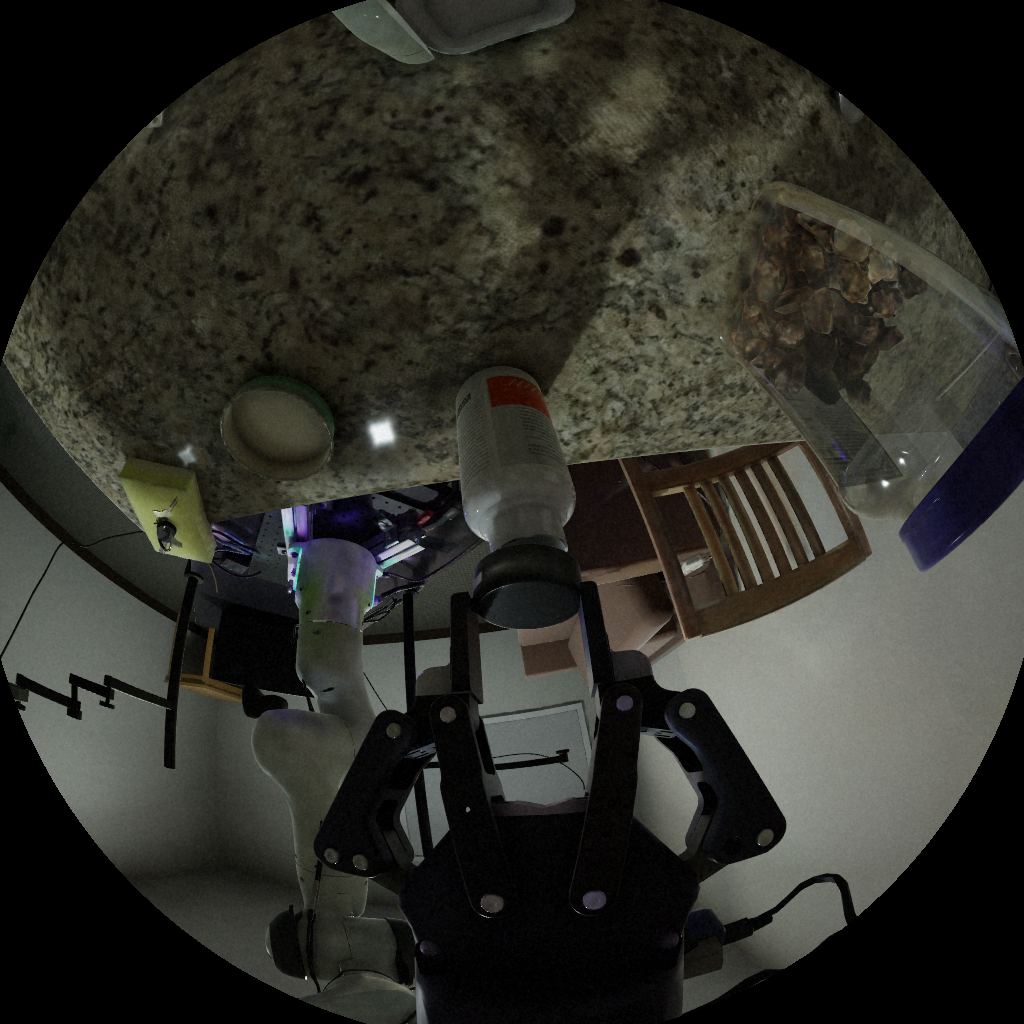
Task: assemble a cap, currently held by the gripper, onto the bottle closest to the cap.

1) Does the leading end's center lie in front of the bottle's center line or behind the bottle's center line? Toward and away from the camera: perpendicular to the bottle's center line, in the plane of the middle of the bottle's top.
in front
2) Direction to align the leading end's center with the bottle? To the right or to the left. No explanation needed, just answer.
right
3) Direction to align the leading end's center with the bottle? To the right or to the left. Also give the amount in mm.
2.5 mm right
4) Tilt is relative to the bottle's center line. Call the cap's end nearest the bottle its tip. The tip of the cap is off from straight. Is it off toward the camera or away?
away
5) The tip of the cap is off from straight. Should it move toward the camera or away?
toward
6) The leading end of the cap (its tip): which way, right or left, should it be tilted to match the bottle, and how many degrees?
Left, 7°
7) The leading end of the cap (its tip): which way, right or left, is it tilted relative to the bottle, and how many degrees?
Right, 7°
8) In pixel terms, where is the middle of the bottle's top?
[530, 555]
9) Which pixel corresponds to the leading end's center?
[527, 575]
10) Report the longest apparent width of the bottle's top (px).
78
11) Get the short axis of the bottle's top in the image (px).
37
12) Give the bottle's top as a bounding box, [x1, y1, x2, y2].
[491, 534, 568, 573]
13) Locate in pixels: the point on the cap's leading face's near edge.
[521, 543]
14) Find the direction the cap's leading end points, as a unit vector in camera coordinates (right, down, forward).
[-0.01, -0.73, 0.68]
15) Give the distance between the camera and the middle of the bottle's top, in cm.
15.0 cm
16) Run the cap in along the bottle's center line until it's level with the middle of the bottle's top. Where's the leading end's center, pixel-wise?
[522, 550]
